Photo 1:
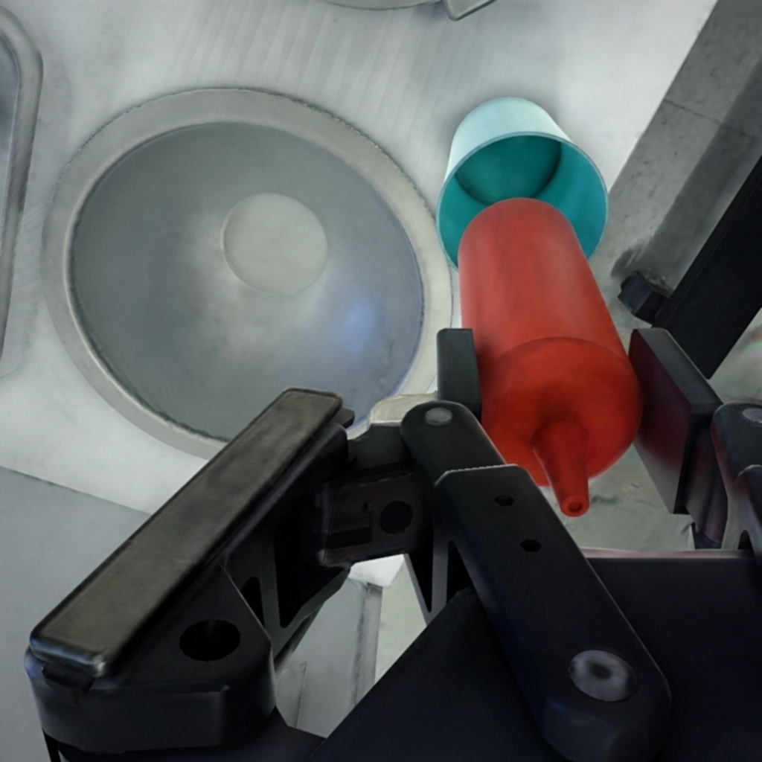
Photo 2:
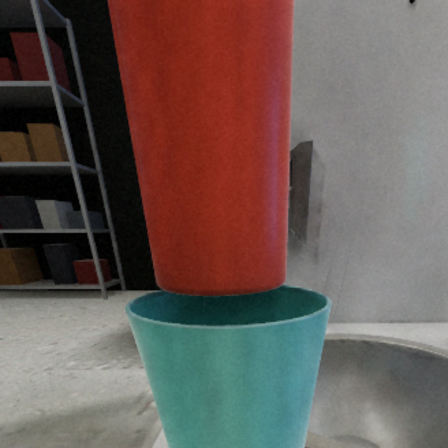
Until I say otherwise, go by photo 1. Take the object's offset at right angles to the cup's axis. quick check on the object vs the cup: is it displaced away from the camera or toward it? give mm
away from the camera, 9.3 mm
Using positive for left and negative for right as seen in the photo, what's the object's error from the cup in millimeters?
+3.4 mm
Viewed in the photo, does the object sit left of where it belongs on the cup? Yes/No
Yes
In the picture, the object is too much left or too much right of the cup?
Too much left
